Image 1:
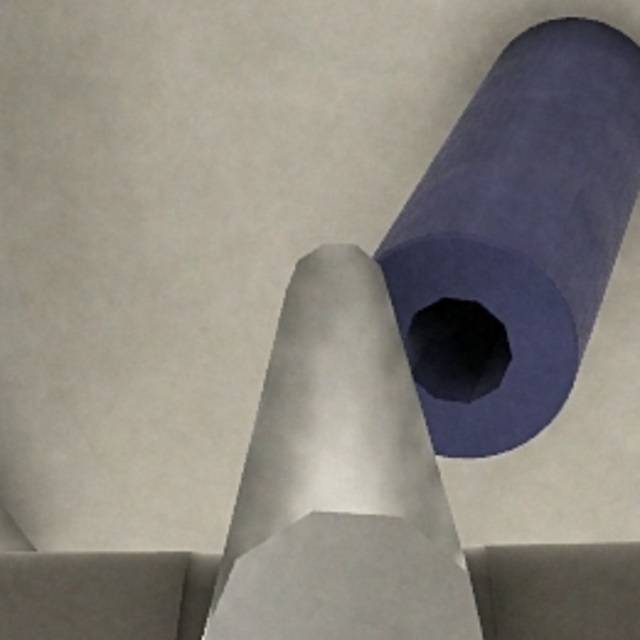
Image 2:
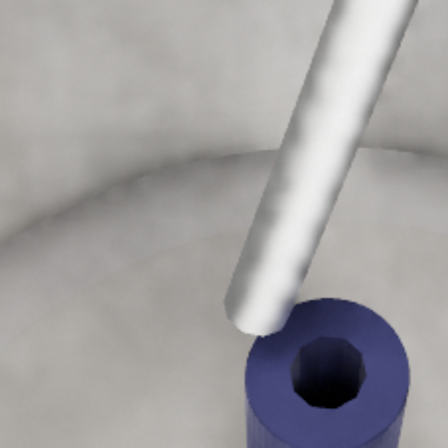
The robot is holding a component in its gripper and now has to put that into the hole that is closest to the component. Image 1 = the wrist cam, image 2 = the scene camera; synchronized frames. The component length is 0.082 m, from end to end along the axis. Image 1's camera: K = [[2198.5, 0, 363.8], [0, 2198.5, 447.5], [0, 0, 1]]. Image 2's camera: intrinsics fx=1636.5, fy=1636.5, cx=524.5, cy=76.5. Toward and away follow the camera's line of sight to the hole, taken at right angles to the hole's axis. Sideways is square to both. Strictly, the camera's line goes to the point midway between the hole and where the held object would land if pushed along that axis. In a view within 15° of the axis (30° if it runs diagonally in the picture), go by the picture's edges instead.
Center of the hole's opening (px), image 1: (456, 350)
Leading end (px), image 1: (336, 293)
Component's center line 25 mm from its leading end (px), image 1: (338, 342)
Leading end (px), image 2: (256, 308)
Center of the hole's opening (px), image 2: (328, 372)
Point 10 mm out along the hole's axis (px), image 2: (332, 324)
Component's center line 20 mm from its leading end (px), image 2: (319, 147)
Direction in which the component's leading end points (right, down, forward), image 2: [-0.34, 0.71, 0.61]
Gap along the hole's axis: 3 mm
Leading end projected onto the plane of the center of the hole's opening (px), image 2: (256, 323)
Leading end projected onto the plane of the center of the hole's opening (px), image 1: (348, 275)

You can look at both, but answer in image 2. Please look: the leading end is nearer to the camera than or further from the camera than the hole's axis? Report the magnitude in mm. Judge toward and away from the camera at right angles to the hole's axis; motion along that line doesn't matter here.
4 mm further

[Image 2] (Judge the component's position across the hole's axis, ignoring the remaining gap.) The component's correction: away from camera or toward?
Toward the camera.

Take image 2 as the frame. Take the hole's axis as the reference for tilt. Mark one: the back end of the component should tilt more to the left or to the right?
left

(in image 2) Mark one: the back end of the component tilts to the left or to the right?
right

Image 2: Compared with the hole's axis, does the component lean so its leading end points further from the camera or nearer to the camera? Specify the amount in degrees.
16 deg nearer

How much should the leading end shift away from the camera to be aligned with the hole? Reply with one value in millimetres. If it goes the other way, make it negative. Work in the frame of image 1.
1
